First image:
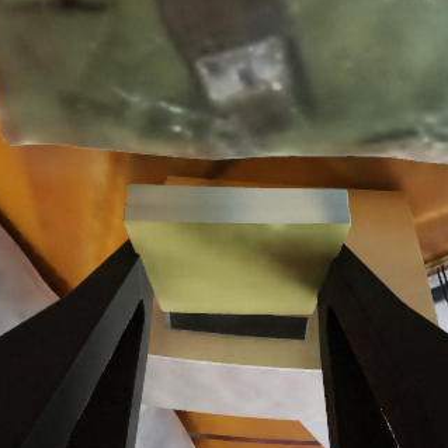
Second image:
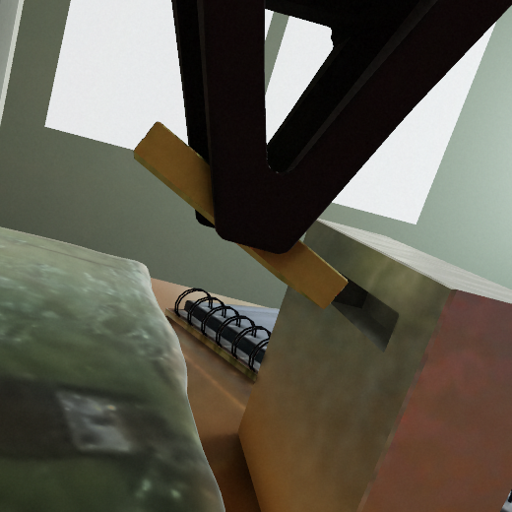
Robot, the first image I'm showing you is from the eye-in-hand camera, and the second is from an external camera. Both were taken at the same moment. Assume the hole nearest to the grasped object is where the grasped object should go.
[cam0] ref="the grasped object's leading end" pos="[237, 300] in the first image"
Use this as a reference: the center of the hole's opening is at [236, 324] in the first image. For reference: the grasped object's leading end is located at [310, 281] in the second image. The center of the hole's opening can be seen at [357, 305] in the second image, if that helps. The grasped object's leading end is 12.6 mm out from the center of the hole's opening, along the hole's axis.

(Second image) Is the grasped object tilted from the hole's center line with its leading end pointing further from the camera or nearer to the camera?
further
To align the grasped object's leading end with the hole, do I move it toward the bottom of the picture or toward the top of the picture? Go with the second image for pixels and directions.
down
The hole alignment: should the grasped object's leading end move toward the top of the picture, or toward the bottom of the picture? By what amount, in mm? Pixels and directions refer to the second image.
down, 2.8 mm
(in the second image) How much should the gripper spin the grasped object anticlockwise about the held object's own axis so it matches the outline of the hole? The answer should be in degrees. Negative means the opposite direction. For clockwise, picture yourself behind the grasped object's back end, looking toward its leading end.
-5
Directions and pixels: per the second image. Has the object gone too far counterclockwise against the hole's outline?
Yes
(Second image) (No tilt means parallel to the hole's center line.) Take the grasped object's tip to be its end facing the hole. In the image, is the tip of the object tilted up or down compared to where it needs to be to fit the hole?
down
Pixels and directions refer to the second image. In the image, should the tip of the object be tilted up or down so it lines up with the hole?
up
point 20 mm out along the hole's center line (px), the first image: [237, 272]
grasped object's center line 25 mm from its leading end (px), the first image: [237, 264]
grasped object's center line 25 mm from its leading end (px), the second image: [230, 213]
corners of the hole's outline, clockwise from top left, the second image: [337, 269], [399, 314], [384, 353], [326, 299]
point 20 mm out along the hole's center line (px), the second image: [276, 284]
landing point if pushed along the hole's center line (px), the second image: [361, 294]
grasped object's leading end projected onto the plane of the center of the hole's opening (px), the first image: [236, 332]
